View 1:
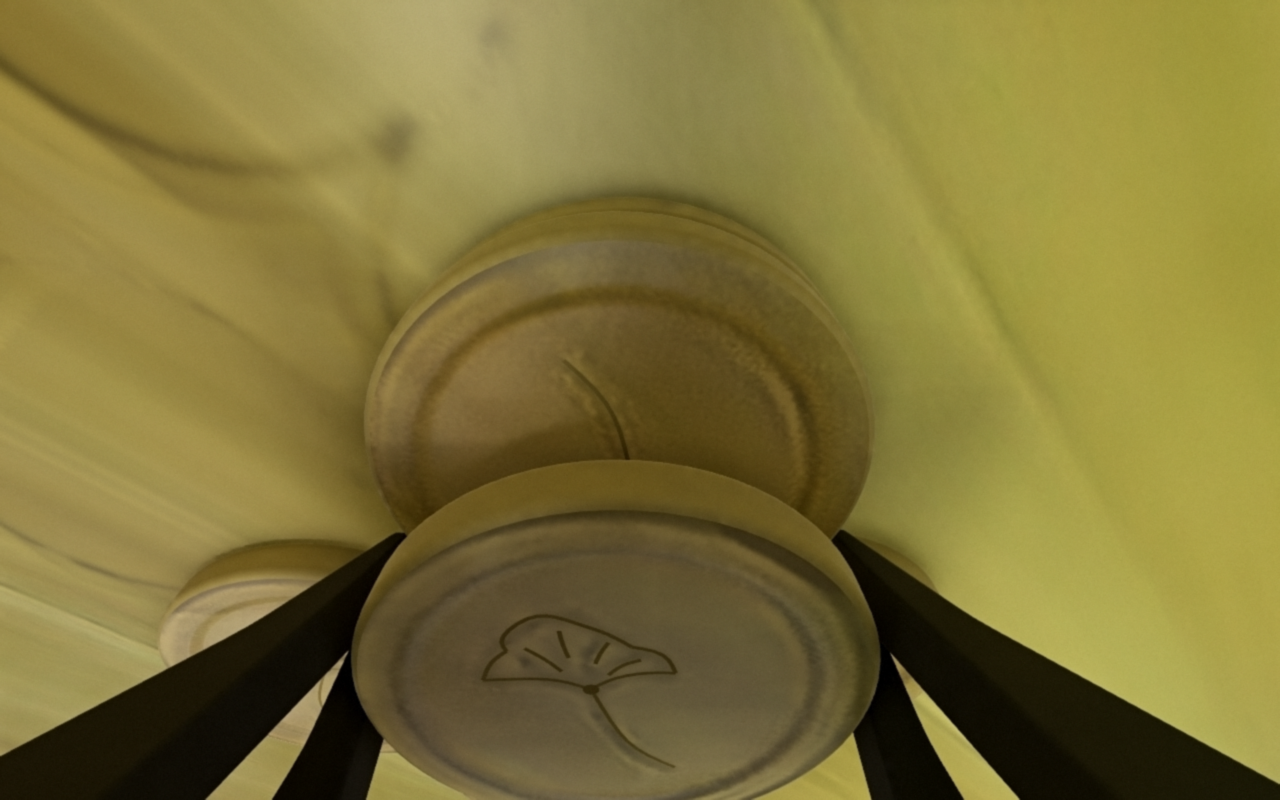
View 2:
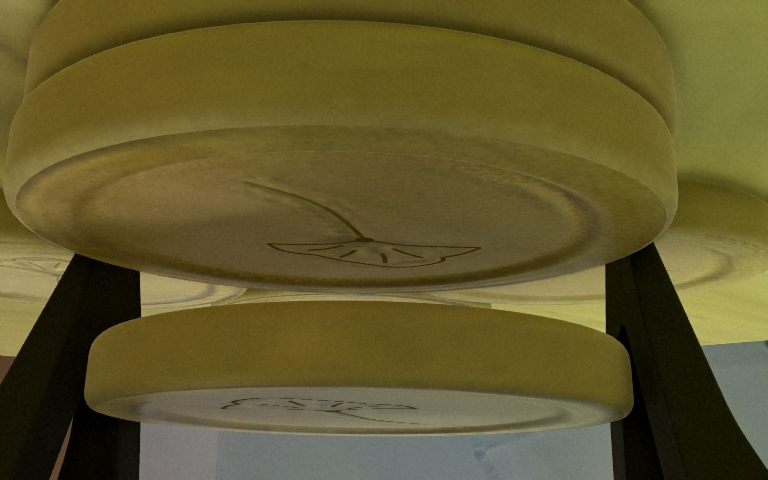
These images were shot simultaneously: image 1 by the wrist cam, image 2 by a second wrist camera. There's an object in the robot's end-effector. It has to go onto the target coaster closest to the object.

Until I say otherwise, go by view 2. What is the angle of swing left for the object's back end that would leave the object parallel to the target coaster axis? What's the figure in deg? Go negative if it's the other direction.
0
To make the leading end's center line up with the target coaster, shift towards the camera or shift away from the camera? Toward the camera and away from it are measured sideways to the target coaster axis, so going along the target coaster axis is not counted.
Towards
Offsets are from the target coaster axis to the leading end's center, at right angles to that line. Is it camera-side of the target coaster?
No.
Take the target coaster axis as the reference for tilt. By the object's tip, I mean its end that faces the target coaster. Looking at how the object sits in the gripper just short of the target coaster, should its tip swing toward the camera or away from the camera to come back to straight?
Its tip should swing 4° toward the camera.
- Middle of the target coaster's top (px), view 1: (622, 480)
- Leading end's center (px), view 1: (619, 648)
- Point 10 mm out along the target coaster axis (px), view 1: (621, 528)
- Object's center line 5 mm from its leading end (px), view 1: (618, 676)
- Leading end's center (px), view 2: (362, 357)
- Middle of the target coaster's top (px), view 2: (346, 240)
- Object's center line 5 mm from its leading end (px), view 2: (361, 390)
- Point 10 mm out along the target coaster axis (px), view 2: (345, 318)
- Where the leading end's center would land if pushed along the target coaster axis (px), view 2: (363, 280)
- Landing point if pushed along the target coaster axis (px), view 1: (620, 586)
